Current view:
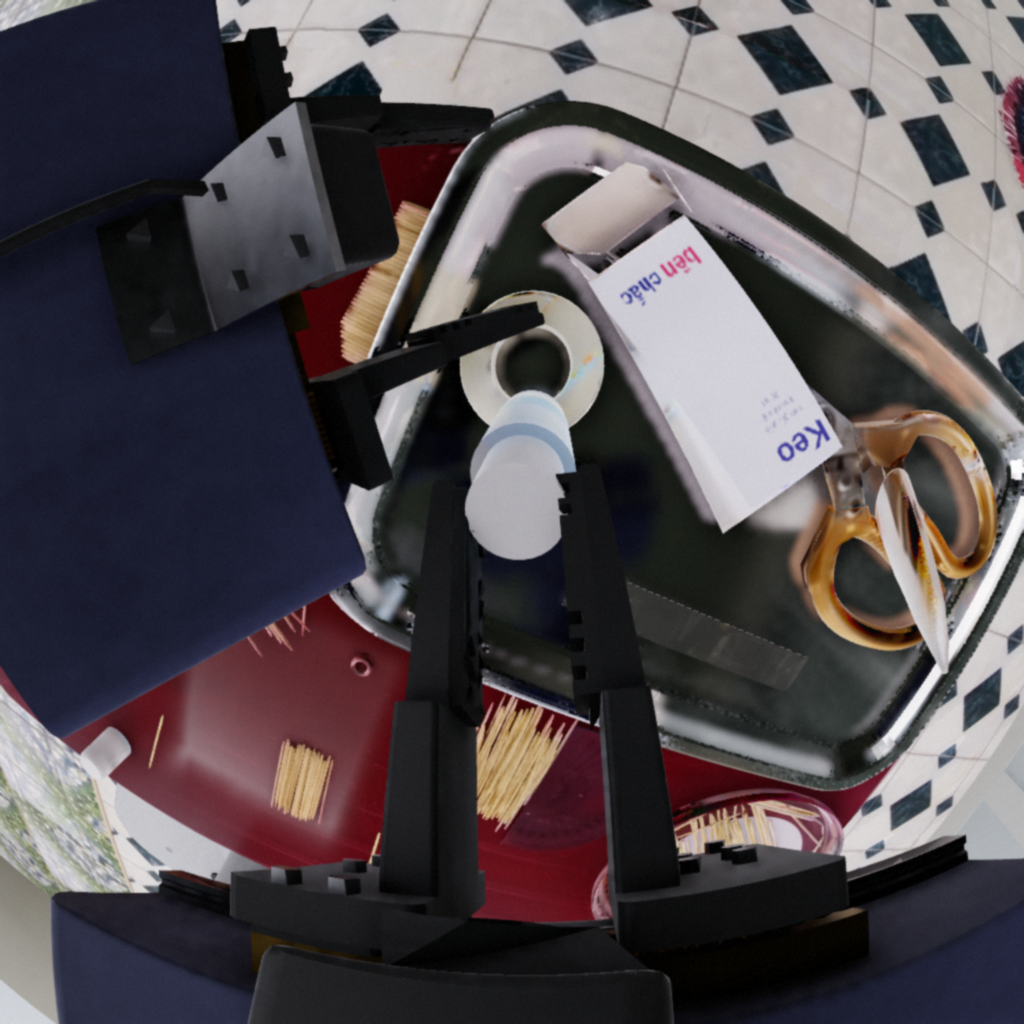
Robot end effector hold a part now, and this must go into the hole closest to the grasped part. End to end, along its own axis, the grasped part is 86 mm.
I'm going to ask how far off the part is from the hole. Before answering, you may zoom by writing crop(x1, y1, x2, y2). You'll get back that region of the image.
crop(380, 270, 680, 570)
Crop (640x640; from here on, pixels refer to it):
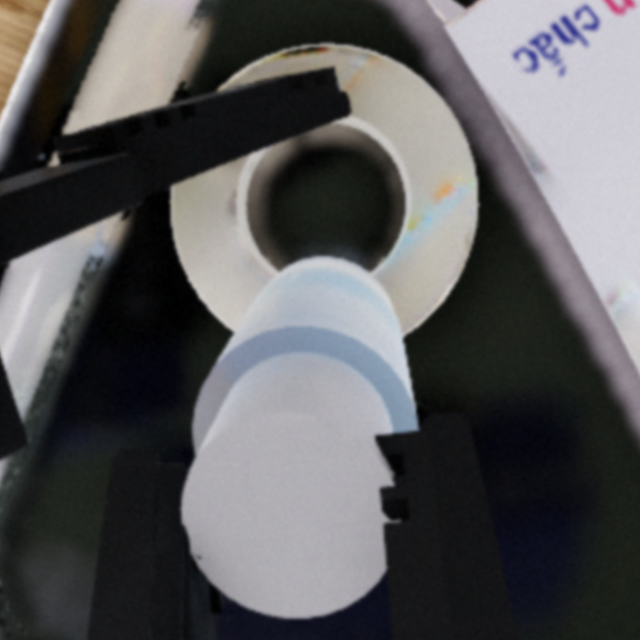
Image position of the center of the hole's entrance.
(323, 201)
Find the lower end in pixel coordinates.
(325, 326)
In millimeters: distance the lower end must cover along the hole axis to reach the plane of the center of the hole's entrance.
Unclear when looking along the axis: roughly 0 to 11 mm. A look from the side would settle it.
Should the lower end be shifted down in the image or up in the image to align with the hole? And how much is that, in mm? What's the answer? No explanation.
Up, 19 mm
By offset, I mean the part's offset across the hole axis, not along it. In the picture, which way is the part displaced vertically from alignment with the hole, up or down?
Down
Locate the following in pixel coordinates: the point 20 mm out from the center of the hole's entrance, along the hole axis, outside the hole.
(320, 196)
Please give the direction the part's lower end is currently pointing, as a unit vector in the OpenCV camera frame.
[0.07, -0.33, 0.94]
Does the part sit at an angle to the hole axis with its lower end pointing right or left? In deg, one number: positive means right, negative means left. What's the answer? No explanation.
1
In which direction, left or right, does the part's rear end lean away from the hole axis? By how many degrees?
Left, 1°
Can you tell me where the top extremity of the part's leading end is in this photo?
(325, 255)
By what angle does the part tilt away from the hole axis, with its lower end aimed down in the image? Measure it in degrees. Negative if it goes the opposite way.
-5
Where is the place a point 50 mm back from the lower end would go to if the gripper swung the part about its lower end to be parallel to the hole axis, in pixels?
(316, 364)
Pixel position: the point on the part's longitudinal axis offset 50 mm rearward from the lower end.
(310, 405)
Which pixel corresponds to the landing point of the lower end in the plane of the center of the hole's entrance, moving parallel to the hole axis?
(326, 324)
